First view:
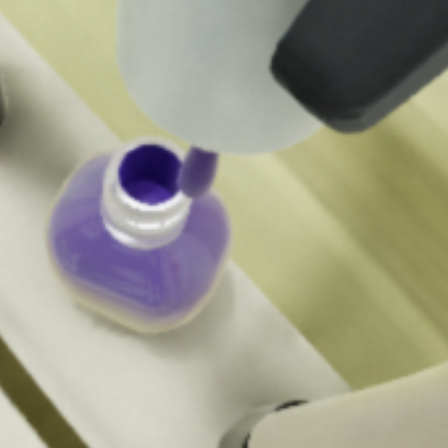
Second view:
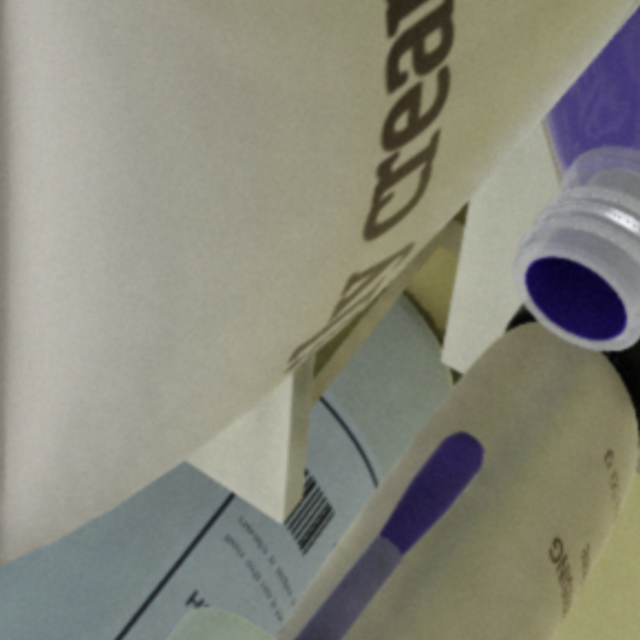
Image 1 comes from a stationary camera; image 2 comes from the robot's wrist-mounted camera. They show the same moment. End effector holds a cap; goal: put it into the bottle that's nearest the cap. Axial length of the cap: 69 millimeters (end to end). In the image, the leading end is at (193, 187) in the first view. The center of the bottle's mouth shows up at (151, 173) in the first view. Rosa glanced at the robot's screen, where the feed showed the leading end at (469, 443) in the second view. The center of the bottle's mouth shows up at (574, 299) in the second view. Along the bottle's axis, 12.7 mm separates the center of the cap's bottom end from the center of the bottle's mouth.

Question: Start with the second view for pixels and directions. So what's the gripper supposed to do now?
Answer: Tilt the cap's back end 2.8° right, pivoting on its leading end. Move the cap 8.3 mm closer to the camera. Then guide it straight in.
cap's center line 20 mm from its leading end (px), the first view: (219, 100)
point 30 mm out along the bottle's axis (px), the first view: (176, 41)
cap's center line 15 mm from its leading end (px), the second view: (370, 571)
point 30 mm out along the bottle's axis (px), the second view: (395, 562)
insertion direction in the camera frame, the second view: [0.62, -0.54, 0.57]
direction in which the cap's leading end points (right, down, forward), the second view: [0.66, -0.52, 0.55]
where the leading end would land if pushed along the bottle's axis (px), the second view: (538, 344)
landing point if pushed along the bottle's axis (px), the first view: (179, 225)

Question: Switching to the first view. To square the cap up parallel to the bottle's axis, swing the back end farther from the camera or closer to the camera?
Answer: farther

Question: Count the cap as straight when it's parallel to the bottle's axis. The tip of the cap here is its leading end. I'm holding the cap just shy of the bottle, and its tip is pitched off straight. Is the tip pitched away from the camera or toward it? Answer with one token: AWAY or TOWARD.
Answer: AWAY
